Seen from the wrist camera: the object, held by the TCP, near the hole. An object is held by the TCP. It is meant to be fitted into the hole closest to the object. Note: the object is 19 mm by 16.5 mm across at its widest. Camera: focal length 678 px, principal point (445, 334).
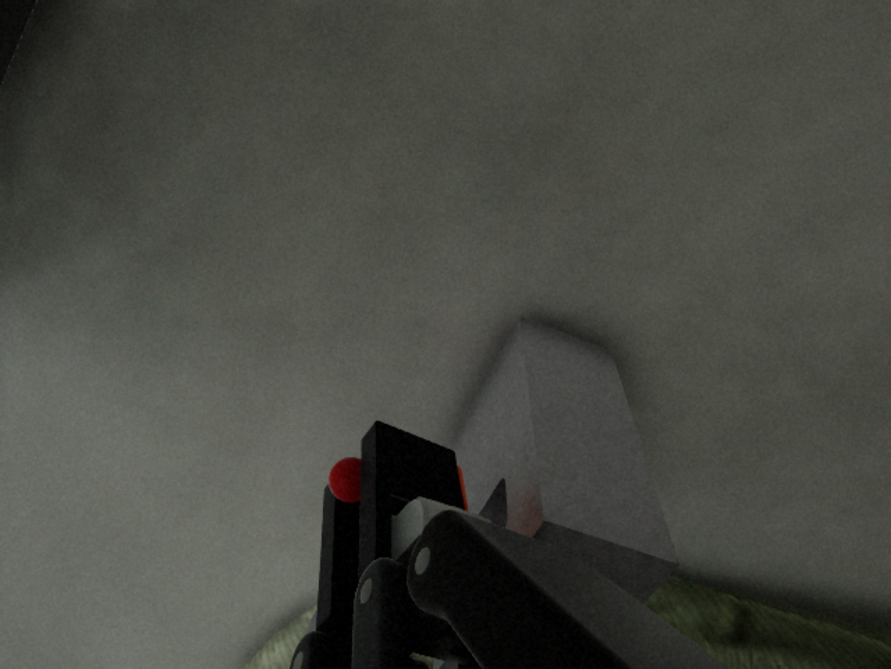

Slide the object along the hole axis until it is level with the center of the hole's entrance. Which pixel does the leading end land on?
(493, 526)
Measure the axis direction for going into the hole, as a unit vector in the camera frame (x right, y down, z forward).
[0.92, 0.34, 0.18]
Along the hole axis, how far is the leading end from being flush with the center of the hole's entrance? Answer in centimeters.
1.17 cm
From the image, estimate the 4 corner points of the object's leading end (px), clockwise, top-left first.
(464, 464), (473, 515), (431, 560), (425, 508)
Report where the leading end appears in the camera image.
(448, 511)
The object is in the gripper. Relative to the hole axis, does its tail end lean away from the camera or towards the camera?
towards
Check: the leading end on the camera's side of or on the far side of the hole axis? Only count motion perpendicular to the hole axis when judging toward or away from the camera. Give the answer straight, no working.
camera's side
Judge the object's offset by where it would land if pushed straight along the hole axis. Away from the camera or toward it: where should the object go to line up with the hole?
Away from it
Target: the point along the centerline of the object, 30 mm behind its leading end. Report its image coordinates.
(334, 473)
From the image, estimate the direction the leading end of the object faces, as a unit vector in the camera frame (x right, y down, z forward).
[0.84, 0.38, 0.39]
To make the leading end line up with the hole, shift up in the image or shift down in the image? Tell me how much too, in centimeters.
up, 0.01 cm
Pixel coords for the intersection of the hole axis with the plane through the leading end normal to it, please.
(445, 510)
